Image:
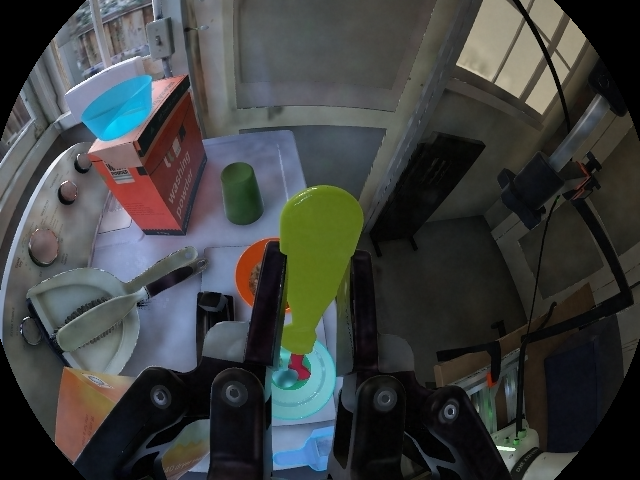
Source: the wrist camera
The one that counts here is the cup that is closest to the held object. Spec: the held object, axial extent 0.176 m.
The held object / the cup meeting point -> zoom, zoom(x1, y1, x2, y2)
zoom(160, 180, 400, 420)
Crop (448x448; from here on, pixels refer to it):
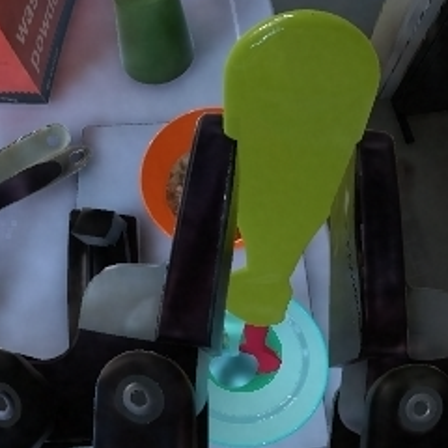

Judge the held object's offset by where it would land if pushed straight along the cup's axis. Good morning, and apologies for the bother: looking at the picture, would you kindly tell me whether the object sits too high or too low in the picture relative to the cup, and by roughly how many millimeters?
Too high, by 20.5 mm

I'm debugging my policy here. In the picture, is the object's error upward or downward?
Upward

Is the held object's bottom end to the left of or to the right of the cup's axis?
right

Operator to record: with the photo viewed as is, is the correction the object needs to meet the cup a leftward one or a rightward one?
Leftward

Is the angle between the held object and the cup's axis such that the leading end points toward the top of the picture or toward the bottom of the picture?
down

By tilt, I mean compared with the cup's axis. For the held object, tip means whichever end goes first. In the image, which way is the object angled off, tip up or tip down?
Tip down

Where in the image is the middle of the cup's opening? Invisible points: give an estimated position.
[240, 366]

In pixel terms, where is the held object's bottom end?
[260, 325]

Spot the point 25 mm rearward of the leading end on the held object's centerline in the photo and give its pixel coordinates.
[263, 314]

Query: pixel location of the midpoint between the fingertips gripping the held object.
[289, 151]

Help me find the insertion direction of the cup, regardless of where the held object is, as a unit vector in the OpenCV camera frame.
[-0.13, 0.49, 0.86]

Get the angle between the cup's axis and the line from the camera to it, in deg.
4

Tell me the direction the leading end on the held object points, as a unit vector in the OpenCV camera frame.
[-0.13, 0.64, 0.76]

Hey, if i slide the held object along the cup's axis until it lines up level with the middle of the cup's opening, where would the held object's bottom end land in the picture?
[260, 326]
